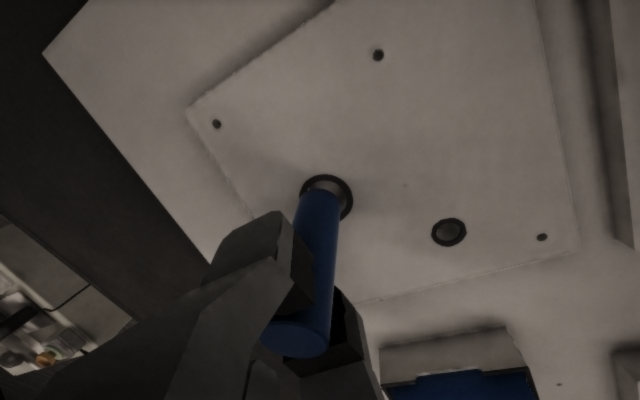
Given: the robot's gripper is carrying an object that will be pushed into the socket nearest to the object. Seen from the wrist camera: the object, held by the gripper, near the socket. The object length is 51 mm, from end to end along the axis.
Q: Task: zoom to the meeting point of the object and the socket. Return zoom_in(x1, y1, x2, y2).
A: zoom_in(190, 120, 420, 350)
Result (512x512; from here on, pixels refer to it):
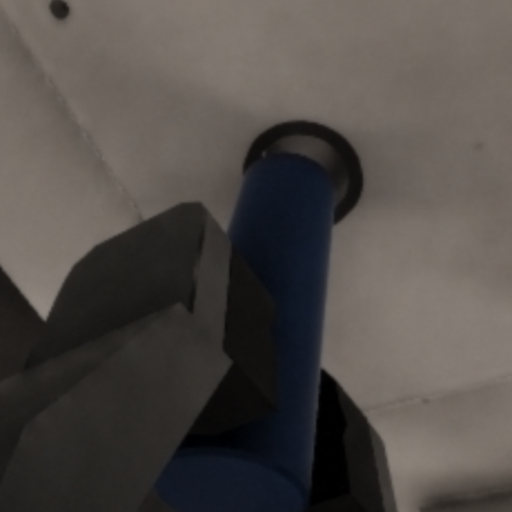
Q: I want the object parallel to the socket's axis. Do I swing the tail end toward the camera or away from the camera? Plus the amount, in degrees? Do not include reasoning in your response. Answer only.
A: Toward, 8.9 deg
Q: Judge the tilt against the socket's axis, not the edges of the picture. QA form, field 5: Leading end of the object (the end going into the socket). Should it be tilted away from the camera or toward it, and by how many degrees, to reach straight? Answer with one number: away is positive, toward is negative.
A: 8.9°
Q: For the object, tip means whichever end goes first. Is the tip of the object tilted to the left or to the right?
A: The tip is tilted to the left.
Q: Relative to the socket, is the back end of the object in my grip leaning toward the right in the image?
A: Yes
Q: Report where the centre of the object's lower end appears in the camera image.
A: x=288, y=189
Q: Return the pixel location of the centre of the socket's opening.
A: x=302, y=178
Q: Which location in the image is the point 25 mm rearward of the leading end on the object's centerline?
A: x=266, y=300
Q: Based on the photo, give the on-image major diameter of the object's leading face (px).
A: 94 px
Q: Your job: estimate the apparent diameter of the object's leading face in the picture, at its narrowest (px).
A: 74 px
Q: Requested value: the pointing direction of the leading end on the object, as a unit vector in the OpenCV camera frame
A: [0.12, -0.58, 0.81]
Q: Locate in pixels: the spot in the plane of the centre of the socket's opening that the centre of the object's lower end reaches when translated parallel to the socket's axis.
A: x=293, y=176
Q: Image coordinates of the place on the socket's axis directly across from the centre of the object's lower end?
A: x=297, y=191
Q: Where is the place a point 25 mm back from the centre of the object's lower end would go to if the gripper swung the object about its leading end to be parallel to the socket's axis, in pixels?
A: x=256, y=274
